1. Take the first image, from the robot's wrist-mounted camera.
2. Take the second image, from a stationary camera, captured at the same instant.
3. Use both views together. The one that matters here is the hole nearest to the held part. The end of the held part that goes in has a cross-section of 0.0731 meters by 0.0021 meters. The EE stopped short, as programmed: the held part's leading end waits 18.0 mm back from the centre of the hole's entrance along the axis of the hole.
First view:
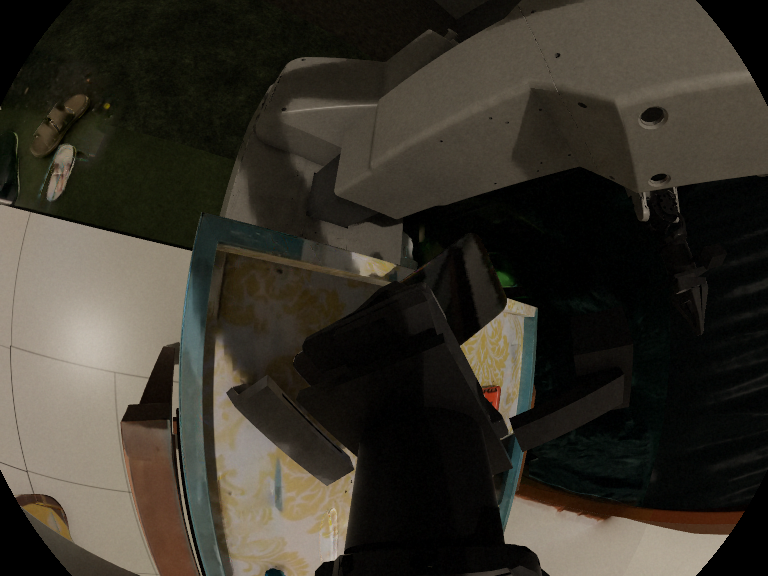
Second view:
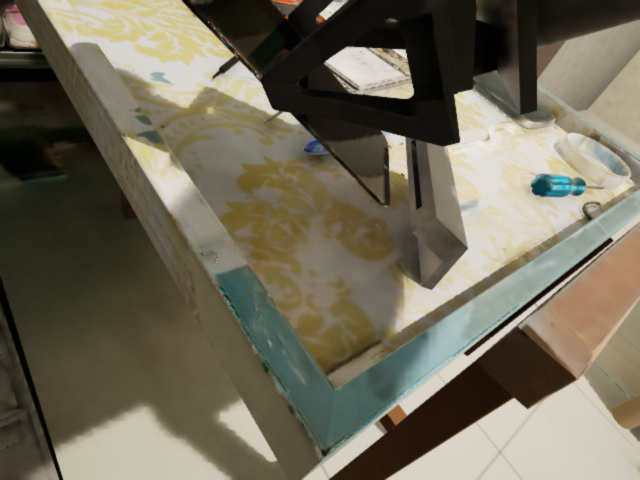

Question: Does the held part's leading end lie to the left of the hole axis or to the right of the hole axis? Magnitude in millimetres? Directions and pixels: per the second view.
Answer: 12.3 mm left
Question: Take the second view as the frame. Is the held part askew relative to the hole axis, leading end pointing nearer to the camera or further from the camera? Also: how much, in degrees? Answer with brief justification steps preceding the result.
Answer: If it were straight, the held part would be seen about 64° from end-on
It's seen about 62° from end-on
Its back end leans 64 - 62 = 2° nearer to the camera, so its leading end points further from the camera
=> 2 degrees further
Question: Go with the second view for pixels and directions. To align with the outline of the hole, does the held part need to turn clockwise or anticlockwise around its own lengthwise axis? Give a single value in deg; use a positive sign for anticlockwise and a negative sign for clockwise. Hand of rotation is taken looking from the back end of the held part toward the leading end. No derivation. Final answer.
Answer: 0
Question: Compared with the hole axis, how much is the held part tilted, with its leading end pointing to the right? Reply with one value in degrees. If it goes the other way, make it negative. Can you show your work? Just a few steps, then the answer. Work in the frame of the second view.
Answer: Leading end at x=388, y=173
50 mm back along its center line: x=332, y=111
If it were straight, that would be at x=328, y=113
The difference has a component of 5.0 px to the right
At about 1.94 px/mm, that's 5.0 / 1.94 = 2.6 mm
Its back end leans asin(2.6 / 50) = 3° that way, so its leading end points to the left
=> -3
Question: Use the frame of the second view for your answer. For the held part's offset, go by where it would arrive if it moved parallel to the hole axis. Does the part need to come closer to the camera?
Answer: No.
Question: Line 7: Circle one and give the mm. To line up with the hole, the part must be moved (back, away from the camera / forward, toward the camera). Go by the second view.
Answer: Back, away from the camera, 12.6 mm
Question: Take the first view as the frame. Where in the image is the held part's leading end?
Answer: x=319, y=395
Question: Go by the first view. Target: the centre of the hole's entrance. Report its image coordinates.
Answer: x=314, y=427
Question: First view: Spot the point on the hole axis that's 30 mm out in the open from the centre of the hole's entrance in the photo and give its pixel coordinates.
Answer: x=346, y=405
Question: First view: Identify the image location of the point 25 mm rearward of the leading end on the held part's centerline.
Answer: x=346, y=377
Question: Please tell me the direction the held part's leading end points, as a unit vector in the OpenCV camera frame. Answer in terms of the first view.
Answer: [-0.81, 0.57, -0.10]
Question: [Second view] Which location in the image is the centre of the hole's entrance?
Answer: x=415, y=170
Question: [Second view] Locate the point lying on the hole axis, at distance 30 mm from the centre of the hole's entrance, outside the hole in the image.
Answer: x=384, y=138
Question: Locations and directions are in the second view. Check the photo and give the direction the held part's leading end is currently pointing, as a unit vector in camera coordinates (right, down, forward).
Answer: [0.66, 0.58, 0.47]
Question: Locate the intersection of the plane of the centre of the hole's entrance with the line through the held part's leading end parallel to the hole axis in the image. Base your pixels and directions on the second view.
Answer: x=407, y=192
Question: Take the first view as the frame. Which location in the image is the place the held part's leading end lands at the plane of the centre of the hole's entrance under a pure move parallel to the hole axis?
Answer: x=300, y=408
